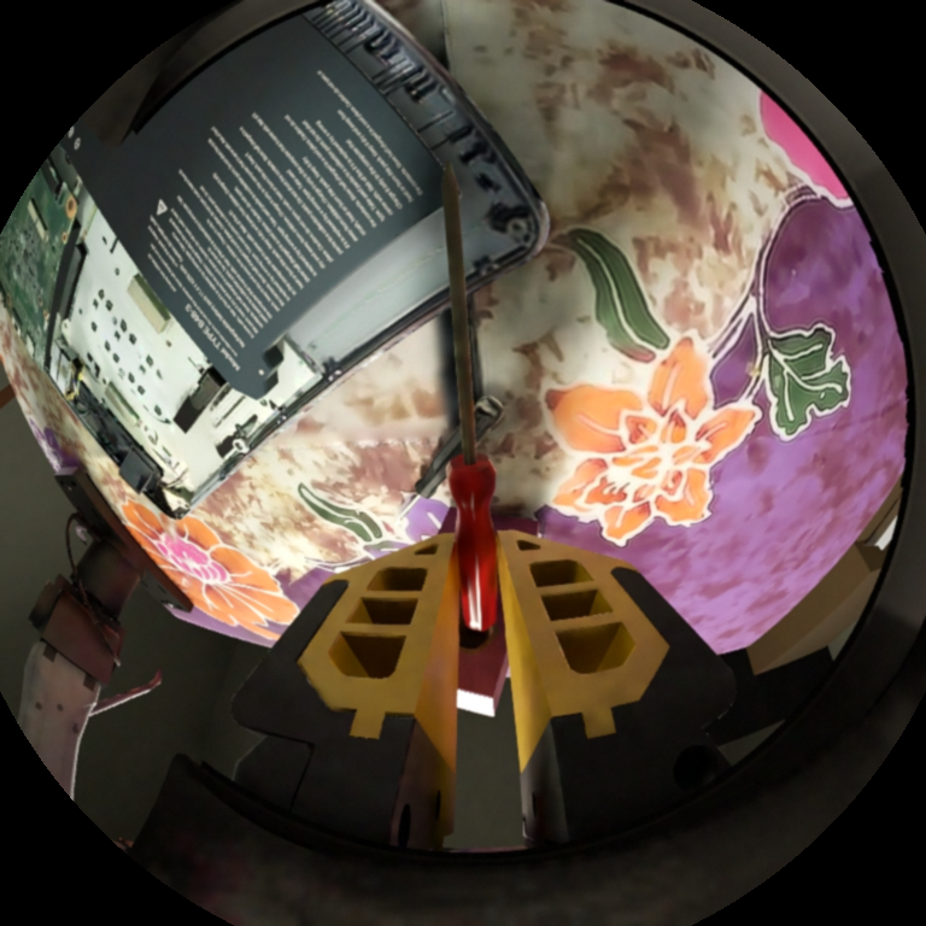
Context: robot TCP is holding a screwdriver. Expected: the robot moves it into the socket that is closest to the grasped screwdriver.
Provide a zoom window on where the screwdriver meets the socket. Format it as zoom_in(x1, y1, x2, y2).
zoom_in(400, 540, 560, 700)
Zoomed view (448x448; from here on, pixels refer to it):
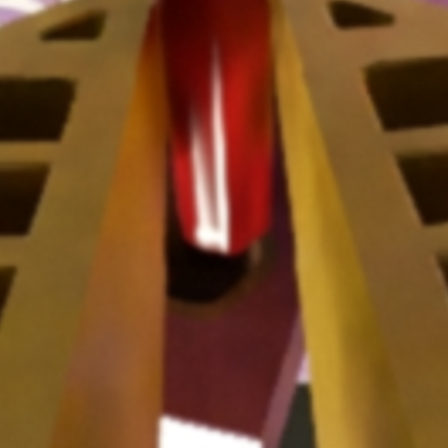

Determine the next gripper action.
Tilt the screwdriver's tail end 9.0° towards the camera, pivoting on its leading end. Move the screwdriver 4 mm left and 3 mm away from the camera. Then guide it straight in.
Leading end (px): (226, 229)
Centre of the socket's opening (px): (193, 243)
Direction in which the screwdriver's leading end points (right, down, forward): [0.07, 0.87, 0.49]
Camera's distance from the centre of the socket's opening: 12.5 cm
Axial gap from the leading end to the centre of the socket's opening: 8 mm
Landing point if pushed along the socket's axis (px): (229, 258)
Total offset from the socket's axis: 5 mm
